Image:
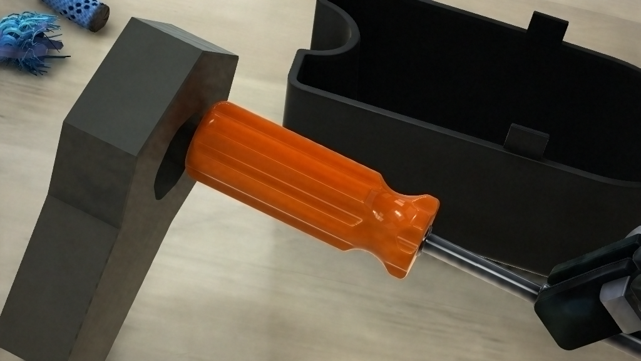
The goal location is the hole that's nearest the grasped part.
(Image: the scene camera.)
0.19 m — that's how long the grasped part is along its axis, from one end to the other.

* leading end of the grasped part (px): [198, 134]
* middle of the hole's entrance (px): [177, 156]
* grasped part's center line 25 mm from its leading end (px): [263, 165]
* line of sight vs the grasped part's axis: 81°
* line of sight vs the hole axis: 75°
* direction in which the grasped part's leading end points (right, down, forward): [-0.90, -0.43, 0.09]
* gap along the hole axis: 4.1 mm
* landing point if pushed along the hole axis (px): [188, 129]
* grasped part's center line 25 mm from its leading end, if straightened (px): [262, 164]
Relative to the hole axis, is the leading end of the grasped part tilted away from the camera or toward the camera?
toward
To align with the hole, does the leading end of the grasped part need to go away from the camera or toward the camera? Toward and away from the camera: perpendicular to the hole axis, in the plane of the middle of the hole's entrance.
away
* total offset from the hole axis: 10.4 mm
